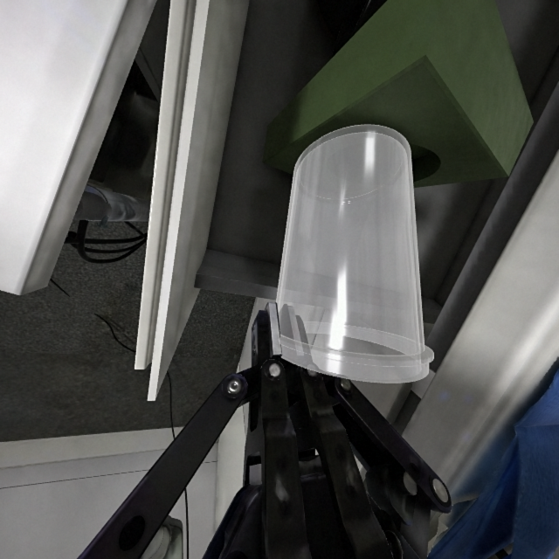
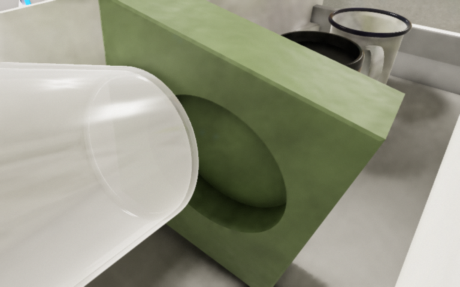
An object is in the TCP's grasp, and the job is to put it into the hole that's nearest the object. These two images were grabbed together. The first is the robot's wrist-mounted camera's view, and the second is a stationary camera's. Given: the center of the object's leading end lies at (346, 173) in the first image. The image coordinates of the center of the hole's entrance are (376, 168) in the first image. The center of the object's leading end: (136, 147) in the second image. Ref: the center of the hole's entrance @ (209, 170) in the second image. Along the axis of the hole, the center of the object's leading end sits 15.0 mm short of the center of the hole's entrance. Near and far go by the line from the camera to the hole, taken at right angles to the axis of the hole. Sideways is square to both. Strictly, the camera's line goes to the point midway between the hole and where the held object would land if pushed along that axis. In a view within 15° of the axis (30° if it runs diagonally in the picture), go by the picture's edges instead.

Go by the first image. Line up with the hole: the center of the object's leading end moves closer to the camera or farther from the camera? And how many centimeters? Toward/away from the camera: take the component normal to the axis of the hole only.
farther, 2.85 cm
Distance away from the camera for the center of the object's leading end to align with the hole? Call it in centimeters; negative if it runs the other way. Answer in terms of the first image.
2.85
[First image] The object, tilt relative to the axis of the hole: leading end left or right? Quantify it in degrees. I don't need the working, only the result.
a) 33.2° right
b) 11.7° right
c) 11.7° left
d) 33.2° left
c
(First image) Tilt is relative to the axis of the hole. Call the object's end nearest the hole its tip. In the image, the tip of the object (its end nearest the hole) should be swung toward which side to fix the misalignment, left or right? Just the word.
right
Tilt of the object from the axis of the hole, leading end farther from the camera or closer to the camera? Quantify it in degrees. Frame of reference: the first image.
farther, 16.5°
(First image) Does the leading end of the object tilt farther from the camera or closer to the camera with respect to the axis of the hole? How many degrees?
farther, 16.5°
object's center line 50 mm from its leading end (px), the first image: (343, 237)
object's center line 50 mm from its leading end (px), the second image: (35, 180)
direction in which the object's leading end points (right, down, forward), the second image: [0.51, -0.24, 0.83]
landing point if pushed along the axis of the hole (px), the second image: (156, 131)
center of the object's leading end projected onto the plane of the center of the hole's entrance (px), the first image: (351, 150)
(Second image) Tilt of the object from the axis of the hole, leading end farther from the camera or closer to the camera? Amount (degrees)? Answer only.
farther, 15.9°
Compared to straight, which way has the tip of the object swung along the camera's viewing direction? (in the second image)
Away from the camera
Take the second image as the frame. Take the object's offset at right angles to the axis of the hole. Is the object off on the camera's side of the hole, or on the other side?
the other side
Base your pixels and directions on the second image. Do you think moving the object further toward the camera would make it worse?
No
